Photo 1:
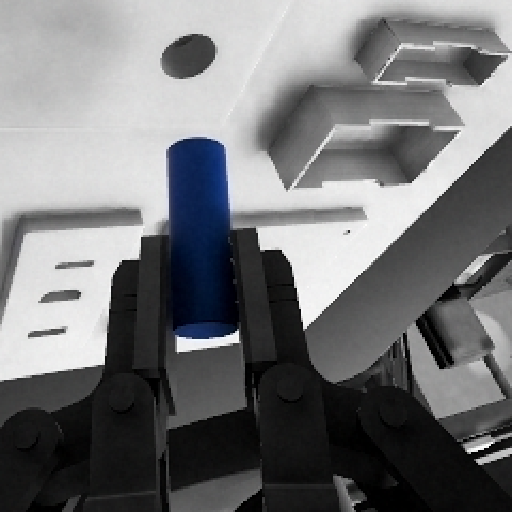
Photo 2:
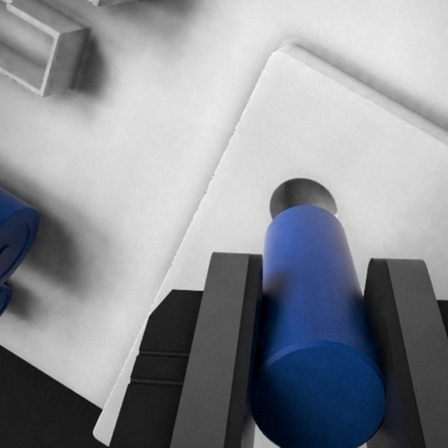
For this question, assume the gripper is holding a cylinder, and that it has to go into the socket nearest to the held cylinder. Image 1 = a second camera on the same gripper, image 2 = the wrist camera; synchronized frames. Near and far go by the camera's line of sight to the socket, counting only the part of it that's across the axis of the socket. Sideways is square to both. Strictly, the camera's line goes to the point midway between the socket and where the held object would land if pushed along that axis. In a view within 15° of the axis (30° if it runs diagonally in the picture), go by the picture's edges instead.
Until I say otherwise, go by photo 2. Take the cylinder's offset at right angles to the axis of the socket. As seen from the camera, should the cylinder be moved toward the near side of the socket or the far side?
far
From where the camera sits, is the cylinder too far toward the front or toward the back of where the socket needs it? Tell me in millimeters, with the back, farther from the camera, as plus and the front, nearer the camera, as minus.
-9 mm
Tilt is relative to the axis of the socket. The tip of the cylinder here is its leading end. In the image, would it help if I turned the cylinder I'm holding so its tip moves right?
Yes
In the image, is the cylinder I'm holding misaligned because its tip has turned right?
No
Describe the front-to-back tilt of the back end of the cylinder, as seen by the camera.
Leaning toward the camera
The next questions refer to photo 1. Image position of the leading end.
(196, 151)
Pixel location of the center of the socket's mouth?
(188, 57)
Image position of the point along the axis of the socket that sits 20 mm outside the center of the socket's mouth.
(210, 107)
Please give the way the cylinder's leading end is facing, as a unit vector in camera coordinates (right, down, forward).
[-0.04, -0.88, 0.47]
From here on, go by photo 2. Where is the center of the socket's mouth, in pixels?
(303, 211)
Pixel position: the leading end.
(305, 243)
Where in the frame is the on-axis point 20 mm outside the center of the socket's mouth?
(280, 247)
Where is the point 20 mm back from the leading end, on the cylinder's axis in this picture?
(309, 289)
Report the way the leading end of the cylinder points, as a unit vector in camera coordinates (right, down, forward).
[0.04, -0.32, 0.95]
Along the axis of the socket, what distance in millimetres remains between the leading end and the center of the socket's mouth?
28 mm
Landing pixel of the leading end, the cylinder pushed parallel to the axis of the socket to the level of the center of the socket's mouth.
(333, 190)
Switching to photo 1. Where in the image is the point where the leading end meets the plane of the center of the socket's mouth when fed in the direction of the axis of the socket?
(167, 78)
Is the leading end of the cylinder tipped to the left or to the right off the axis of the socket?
Right
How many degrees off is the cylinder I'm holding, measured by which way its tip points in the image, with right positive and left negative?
15.9°
